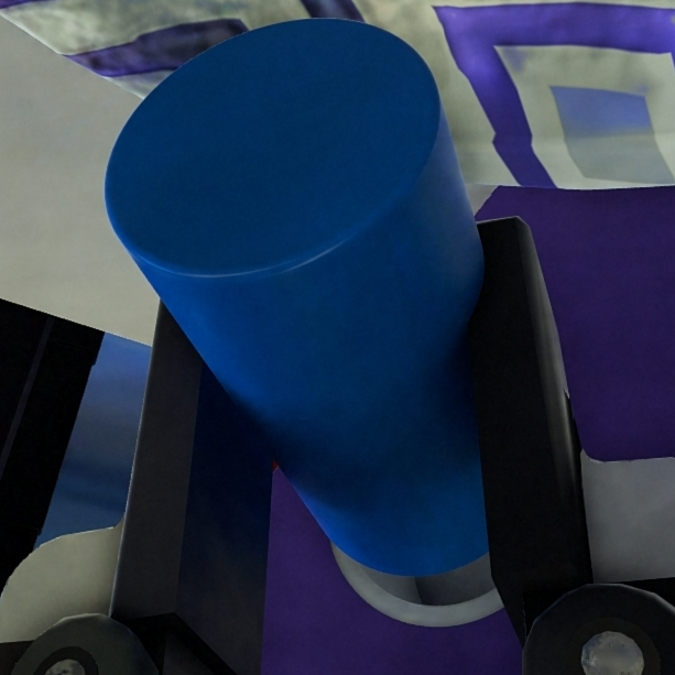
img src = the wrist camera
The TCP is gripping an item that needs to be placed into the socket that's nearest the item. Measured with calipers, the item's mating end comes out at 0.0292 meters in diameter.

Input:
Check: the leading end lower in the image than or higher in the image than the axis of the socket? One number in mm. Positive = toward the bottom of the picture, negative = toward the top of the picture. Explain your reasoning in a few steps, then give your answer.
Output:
Leading end at [420, 465], socket at [441, 496]
Gap along the axis ≈ 16.2 mm
Pushed straight in, it lands at [463, 509]
Its miss has a component of 16.1 px toward the bottom of the picture
Scale that way ≈ 6.94 px/mm
Offset = 16.1 / 6.94 = 2.3 mm
So: +2.3
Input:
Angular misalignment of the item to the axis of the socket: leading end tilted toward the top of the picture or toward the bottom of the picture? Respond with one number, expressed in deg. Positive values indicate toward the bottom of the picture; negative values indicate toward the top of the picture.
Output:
+4
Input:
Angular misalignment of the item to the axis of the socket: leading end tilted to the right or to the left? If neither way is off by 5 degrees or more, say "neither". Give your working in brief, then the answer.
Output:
Leading end at [420, 465]
50 mm back along its center line: [299, 211]
If it were straight, that would be at [216, 260]
The difference has a component of 82.0 px to the right
At about 10.23 px/mm, that's 82.0 / 10.23 = 8.0 mm
Its tail end leans asin(8.0 / 50) = 9° that way, so its leading end points to the left
So: Left
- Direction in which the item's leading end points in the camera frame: [0.31, 0.60, 0.73]
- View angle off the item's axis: 29 degrees
